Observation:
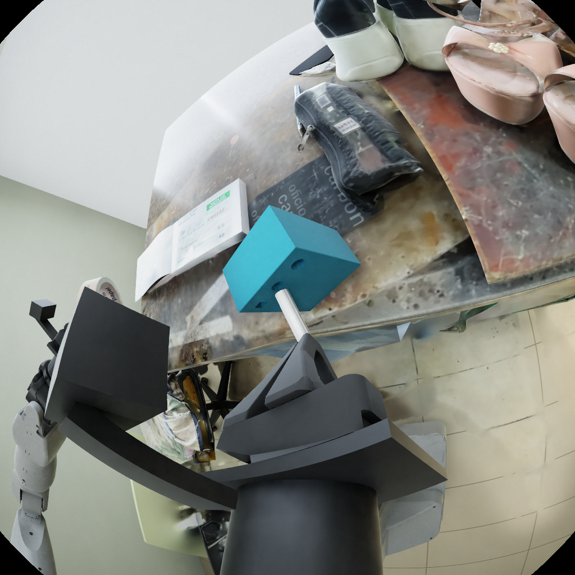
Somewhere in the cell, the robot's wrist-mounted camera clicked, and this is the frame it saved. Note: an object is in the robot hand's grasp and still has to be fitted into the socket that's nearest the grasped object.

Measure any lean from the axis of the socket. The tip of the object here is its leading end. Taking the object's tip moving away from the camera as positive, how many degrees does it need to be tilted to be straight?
5°
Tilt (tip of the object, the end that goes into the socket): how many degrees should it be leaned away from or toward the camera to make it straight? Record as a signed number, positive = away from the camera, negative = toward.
5°
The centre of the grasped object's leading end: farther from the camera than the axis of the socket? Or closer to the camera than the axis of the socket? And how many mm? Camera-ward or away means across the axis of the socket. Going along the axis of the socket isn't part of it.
Farther, 1.8 mm
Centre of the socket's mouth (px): x=278, y=286
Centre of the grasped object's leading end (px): x=281, y=292
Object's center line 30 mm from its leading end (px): x=300, y=329
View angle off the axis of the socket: 62°
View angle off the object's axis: 68°
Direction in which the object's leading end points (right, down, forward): [-0.43, -0.82, 0.38]
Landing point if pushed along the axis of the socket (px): x=278, y=287
